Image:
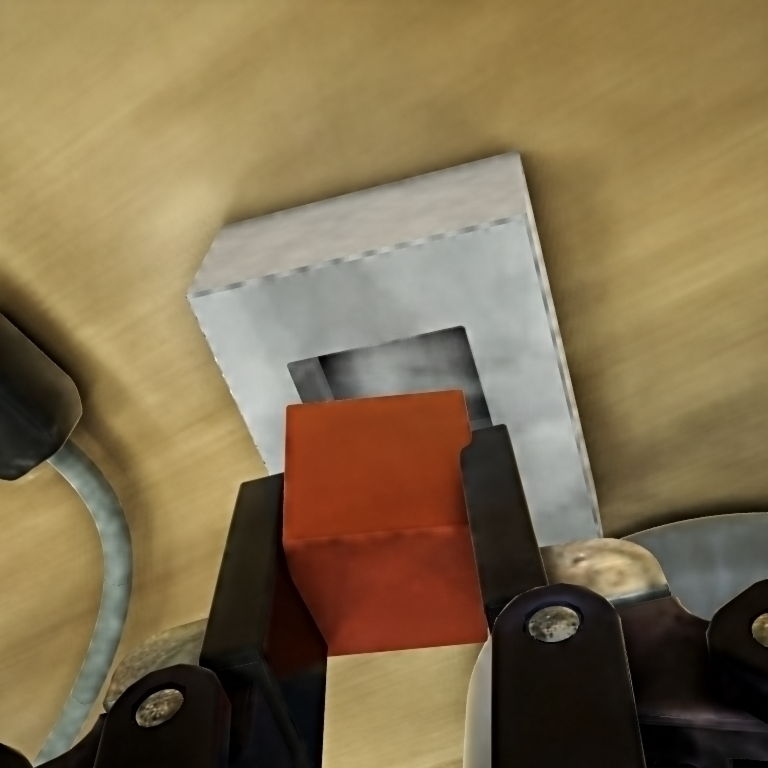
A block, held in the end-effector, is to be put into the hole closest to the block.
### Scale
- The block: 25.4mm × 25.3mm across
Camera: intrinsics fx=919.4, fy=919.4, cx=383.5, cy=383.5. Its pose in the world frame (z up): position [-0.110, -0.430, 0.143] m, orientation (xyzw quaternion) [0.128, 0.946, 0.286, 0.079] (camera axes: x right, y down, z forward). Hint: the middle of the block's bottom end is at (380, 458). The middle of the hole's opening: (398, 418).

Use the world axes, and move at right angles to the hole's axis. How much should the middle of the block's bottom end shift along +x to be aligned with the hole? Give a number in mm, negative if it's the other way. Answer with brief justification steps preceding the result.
Move right ≈ 2.1 mm, along [-0.93, 0.37, 0.00]
Move to the far side ≈ -0.4 mm, along [0.37, 0.93, 0.00]
x: 2.1 × -0.93 + -0.4 × 0.37 = -2.1 mm
Final answer: -2.1

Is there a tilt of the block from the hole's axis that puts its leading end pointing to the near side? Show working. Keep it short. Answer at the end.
If it were straight, the block would be seen about 39° from end-on
It's seen about 45° from end-on
Its rear end leans 45 - 39 = 6° to the far side, so its leading end points to the near side
Final answer: Yes

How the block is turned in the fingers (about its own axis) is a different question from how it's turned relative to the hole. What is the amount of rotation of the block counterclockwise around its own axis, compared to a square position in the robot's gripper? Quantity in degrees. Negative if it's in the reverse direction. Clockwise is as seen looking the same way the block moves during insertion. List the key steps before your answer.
Across its leading end, its midline runs from (296, 465) to (463, 450)
Square in the fingers, that would run from (300, 476) to (462, 439)
So it's rolled about 11° clockwise
Final answer: -11

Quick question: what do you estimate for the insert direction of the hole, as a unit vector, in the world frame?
[0.00, 0.00, -1.00]

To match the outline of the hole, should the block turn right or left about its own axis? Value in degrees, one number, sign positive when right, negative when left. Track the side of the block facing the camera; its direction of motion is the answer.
-13

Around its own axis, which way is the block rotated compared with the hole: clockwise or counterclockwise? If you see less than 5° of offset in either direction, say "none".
Clockwise

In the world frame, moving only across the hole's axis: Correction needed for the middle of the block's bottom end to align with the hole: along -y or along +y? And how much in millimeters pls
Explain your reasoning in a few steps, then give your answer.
Move right ≈ 2.1 mm, along [-0.93, 0.37, 0.00]
Move to the far side ≈ -0.4 mm, along [0.37, 0.93, 0.00]
y: 2.1 × 0.37 + -0.4 × 0.93 = 0.4 mm
Final answer: 0.4 mm +y

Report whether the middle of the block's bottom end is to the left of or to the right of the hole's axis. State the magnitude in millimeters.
2.1 mm left

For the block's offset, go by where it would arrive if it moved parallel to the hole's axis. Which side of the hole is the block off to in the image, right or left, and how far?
Left, 2.1 mm

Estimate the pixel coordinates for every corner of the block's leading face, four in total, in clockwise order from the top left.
(285, 403), (463, 387), (464, 506), (307, 521)

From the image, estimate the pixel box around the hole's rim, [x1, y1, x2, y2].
[285, 324, 505, 498]

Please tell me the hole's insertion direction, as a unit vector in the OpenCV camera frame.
[0.08, -0.56, 0.82]

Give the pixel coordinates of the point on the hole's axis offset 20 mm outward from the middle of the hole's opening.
(390, 501)

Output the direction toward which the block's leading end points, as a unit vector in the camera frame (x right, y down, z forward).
[-0.06, -0.65, 0.76]

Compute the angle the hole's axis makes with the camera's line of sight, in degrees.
37

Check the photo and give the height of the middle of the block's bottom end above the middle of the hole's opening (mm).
10.1

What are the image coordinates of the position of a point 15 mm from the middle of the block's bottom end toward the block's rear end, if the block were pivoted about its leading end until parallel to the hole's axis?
(371, 526)

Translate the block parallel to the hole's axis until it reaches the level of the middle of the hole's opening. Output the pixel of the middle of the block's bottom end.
(385, 418)
